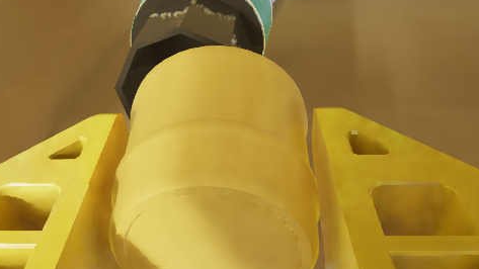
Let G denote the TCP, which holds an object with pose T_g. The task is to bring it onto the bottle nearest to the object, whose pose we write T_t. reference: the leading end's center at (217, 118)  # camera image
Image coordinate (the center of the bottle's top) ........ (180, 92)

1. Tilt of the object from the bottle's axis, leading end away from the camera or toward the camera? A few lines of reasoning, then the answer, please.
Leading end at (217, 118)
30 mm back along its center line: (211, 236)
If it were straight, that would be at (202, 202)
The difference has a component of 33.6 px away from the camera
At about 5.42 px/mm, that's 33.6 / 5.42 = 6.2 mm
Its back end leans asin(6.2 / 30) = 12° that way, so its leading end points toward the camera
Answer: Toward

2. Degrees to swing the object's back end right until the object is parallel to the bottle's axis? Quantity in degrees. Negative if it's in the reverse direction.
-6

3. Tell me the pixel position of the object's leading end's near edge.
(240, 47)

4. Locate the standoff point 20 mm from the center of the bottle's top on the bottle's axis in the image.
(165, 134)

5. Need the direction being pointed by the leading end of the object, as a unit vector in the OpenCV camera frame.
[0.12, -0.58, 0.81]

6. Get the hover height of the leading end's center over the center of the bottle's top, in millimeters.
7.7 mm

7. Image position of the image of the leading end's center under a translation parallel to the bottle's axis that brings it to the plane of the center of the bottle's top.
(220, 103)

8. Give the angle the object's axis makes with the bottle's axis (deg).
13 degrees
